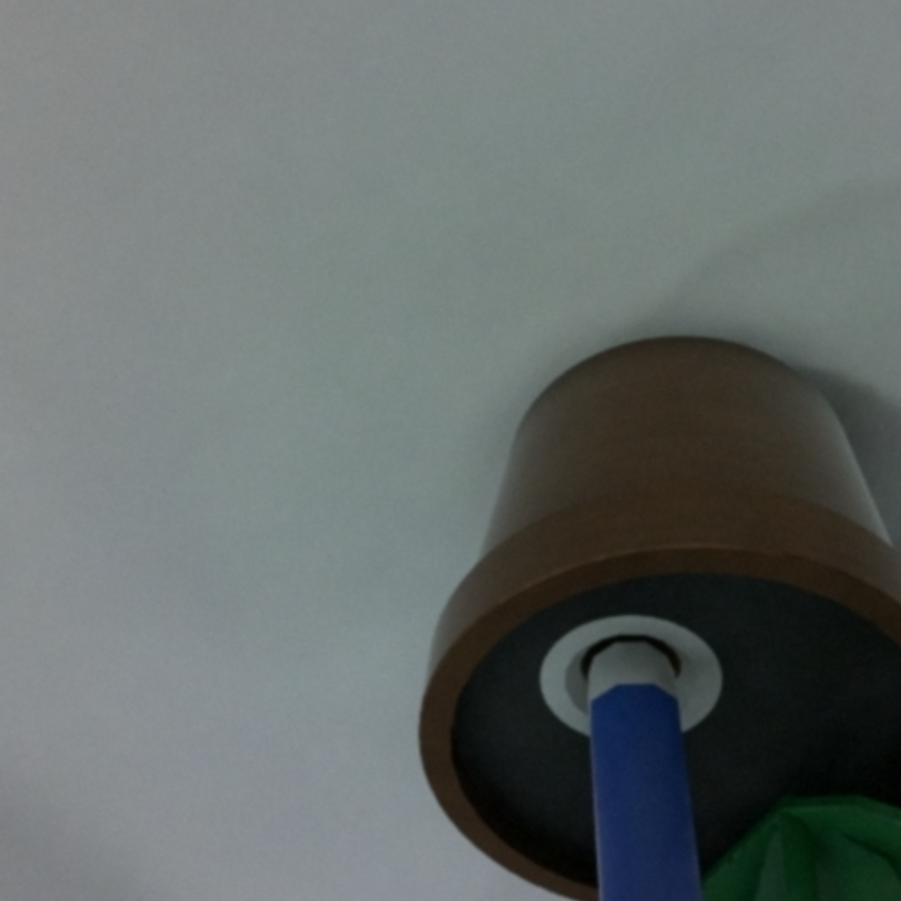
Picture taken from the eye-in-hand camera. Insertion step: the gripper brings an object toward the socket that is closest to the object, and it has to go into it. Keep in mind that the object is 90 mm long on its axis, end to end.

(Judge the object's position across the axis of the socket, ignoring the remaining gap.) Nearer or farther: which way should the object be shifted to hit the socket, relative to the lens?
Farther

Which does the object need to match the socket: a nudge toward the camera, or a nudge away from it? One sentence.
It needs a nudge away from the camera.

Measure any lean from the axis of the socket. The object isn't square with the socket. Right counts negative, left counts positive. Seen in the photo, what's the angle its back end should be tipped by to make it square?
4°

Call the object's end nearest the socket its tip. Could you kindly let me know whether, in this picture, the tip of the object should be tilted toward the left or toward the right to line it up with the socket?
The tip should be tilted toward the right.

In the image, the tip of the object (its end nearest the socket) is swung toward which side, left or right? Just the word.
left

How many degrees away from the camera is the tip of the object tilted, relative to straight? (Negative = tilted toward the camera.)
-4°

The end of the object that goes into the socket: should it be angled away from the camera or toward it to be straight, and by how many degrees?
Away from the camera, 4°

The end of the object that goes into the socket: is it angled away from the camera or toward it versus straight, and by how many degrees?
Toward the camera, 4°
